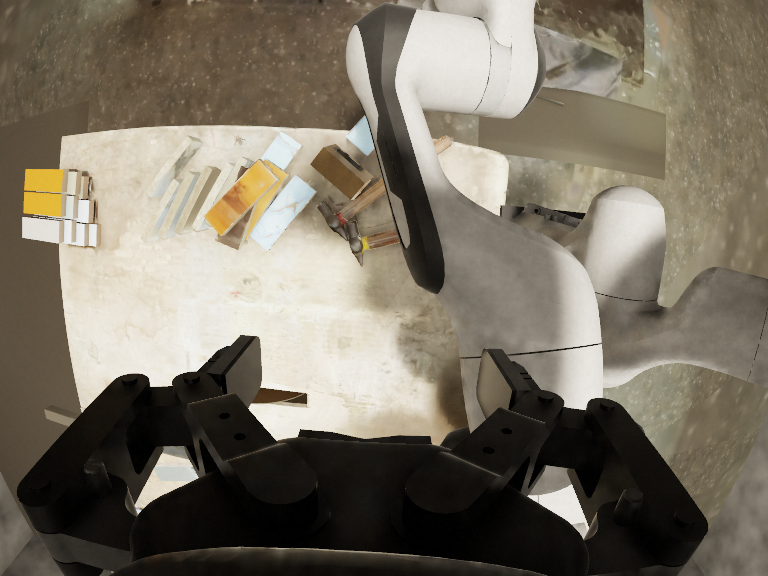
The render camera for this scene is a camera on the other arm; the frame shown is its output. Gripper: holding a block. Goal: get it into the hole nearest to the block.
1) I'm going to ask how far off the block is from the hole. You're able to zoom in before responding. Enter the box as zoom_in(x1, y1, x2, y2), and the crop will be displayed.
zoom_in(310, 90, 410, 190)
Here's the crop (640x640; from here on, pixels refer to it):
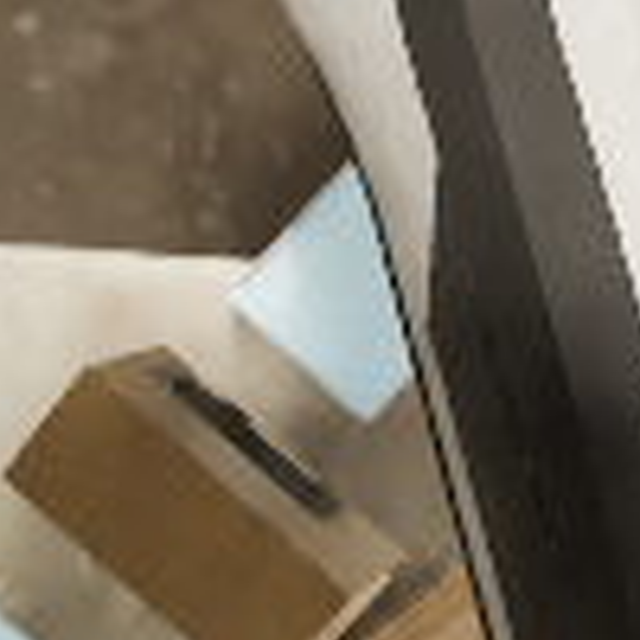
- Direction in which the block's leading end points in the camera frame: [-0.67, 0.59, 0.45]
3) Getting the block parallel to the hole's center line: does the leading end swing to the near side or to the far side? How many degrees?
Near side, 1°
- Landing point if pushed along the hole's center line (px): (228,444)
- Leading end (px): (302,355)
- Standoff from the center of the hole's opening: 32 mm
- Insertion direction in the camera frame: [-0.64, 0.63, 0.45]
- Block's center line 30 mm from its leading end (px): (377,275)
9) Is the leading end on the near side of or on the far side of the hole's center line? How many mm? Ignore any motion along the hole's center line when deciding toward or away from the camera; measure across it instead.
Unclear from this view: probably between 36 mm to the near side and 9 mm to the near side. I'd look again from closer, or from another side.
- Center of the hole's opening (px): (246,439)
